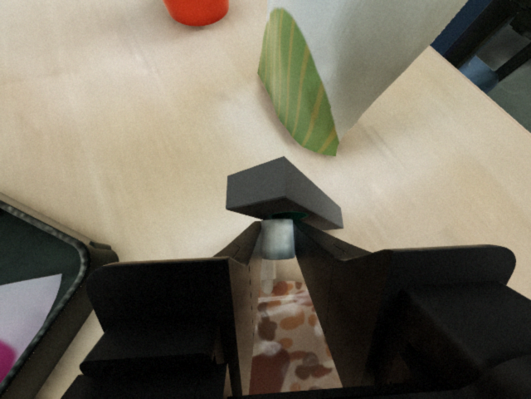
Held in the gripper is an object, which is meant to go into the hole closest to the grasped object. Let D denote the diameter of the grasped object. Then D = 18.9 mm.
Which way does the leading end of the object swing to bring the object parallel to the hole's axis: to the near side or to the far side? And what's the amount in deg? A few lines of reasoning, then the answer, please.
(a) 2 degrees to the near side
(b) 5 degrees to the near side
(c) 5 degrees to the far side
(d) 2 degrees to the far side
If it were straight, the object would be seen about 79° from end-on
It's seen about 84° from end-on
Its tail end leans 84 - 79 = 5° to the far side, so its leading end points to the near side
So: c
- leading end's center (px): [276, 220]
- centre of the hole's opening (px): [288, 216]
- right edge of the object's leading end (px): [292, 219]
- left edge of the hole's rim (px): [270, 216]
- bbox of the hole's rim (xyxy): [270, 212, 306, 219]
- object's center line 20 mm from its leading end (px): [278, 255]
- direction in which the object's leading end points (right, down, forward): [-0.03, -0.98, 0.21]
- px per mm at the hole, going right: 1.8
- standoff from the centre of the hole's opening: 1.2 mm
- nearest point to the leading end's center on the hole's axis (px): [288, 218]
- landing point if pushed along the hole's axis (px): [276, 218]
